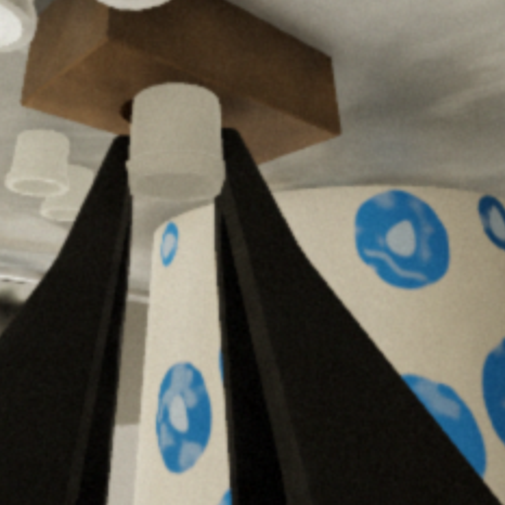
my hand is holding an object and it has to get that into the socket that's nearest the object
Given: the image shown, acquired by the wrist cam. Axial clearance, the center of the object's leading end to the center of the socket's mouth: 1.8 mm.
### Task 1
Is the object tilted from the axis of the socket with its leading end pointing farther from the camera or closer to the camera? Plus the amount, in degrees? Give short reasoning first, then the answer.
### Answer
Leading end at [176, 102]
10 mm back along its center line: [176, 150]
If it were straight, that would be at [175, 150]
The difference has a component of 0.0 px closer to the camera
At about 1.97 px/mm, that's 0.0 / 1.97 = 0.0 mm
Its tail end leans asin(0.0 / 10) = 0° that way
Answer: 0 degrees
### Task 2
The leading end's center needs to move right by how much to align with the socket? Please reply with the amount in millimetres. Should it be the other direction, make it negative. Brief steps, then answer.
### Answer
Leading end at [176, 102], socket at [163, 113]
Gap along the axis ≈ 1.8 mm
Pushed straight in, it lands at [176, 94]
Its miss has a component of 12.7 px right
Scale that way ≈ 4.93 px/mm
Offset = 12.7 / 4.93 = 2.6 mm
Answer: -2.6
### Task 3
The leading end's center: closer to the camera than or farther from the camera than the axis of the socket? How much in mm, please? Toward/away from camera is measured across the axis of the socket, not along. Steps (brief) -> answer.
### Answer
Leading end at [176, 102], socket at [163, 113]
Gap along the axis ≈ 1.8 mm
Pushed straight in, it lands at [176, 94]
Its miss has a component of 19.7 px closer to the camera
Scale that way ≈ 2.18 px/mm
Offset = 19.7 / 2.18 = 9.0 mm
Answer: 9.0 mm closer
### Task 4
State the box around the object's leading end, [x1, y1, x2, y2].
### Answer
[133, 81, 219, 120]
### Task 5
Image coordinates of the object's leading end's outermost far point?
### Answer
[175, 120]
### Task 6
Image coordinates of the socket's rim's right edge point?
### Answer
[206, 114]
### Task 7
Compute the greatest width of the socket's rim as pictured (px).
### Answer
86
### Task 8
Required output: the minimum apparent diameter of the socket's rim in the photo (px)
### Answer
37
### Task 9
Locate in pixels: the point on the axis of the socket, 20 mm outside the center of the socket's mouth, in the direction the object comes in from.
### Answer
[160, 207]
